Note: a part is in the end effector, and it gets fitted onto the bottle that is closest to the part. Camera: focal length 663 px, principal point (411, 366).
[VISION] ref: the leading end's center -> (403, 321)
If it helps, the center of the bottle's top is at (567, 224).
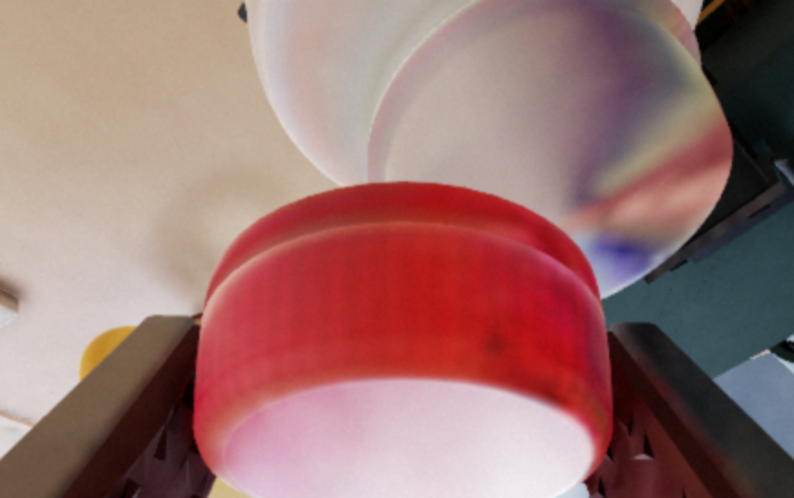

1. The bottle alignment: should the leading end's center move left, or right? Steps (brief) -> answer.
Leading end at (403, 321), bottle at (567, 224)
Gap along the axis ≈ 5.0 mm
Pushed straight on, it lands at (394, 285)
Its miss has a component of 183.3 px left
Scale that way ≈ 9.14 px/mm
Offset = 183.3 / 9.14 = 20.1 mm
Answer: Right
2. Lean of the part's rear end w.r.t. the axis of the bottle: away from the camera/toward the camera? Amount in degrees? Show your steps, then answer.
Leading end at (403, 321)
10 mm back along its center line: (403, 402)
If it were straight, that would be at (424, 400)
The difference has a component of 3.1 px toward the camera
At about 4.8 px/mm, that's 3.1 / 4.8 = 0.6 mm
Its rear end leans asin(0.6 / 10) = 3° that way, so its leading end points away from the camera
Answer: Toward, 3°
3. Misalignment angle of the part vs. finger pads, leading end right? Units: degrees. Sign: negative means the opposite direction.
0
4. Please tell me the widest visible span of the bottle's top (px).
353 px
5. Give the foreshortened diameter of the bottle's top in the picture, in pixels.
206 px
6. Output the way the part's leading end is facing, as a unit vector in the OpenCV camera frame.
[-0.01, -0.85, 0.52]
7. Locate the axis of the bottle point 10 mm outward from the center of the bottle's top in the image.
(600, 296)
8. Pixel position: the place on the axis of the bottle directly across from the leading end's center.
(583, 259)
